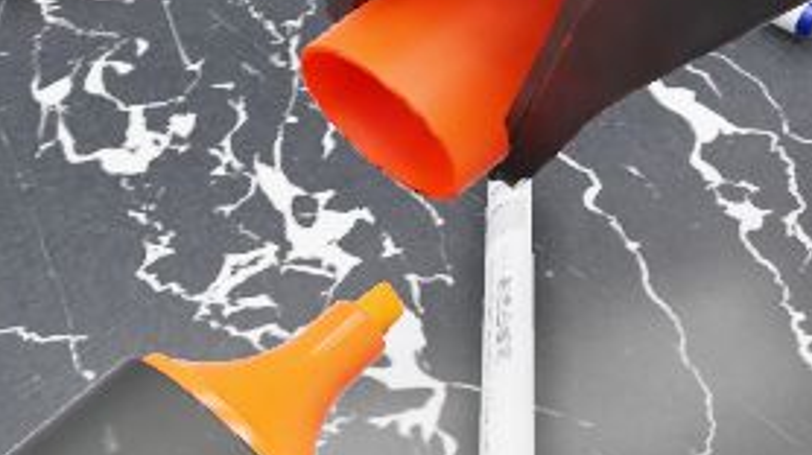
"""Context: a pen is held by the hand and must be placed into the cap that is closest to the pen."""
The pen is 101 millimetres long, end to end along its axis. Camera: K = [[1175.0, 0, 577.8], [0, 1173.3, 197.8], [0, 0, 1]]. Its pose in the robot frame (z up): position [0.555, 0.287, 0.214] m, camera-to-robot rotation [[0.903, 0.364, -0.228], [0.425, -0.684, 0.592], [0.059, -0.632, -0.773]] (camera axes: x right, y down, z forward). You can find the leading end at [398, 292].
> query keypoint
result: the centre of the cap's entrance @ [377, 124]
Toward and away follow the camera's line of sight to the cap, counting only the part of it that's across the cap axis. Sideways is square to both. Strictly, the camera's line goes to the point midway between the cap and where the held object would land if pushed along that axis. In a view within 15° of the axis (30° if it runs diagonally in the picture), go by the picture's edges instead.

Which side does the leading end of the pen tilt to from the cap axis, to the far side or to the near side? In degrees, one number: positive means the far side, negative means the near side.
3
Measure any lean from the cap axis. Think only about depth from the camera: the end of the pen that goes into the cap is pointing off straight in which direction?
Away from the camera
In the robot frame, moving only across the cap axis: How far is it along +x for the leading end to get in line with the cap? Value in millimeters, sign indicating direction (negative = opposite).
-15.6
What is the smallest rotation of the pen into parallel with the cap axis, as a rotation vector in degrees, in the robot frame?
[3, -1, -1]
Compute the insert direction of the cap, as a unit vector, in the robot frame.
[0.20, 0.98, -0.04]
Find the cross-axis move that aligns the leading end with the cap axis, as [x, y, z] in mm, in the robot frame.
[-15.6, 3.4, 6.2]
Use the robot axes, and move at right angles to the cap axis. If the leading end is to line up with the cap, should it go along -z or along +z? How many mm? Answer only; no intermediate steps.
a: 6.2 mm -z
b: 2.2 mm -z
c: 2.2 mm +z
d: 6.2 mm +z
d
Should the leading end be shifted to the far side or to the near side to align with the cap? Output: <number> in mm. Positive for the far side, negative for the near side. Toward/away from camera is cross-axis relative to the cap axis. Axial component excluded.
3.0
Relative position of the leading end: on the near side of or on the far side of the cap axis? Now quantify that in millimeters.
near side, 3.0 mm
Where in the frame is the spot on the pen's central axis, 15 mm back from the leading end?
[305, 376]
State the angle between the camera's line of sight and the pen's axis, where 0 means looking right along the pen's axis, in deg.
62 deg
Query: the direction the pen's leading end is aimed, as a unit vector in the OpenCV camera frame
[0.57, -0.55, 0.61]
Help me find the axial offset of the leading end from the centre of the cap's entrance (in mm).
14.1 mm
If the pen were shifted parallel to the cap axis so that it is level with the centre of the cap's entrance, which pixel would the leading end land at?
[477, 220]
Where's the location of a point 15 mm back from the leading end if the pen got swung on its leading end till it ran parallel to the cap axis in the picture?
[303, 378]
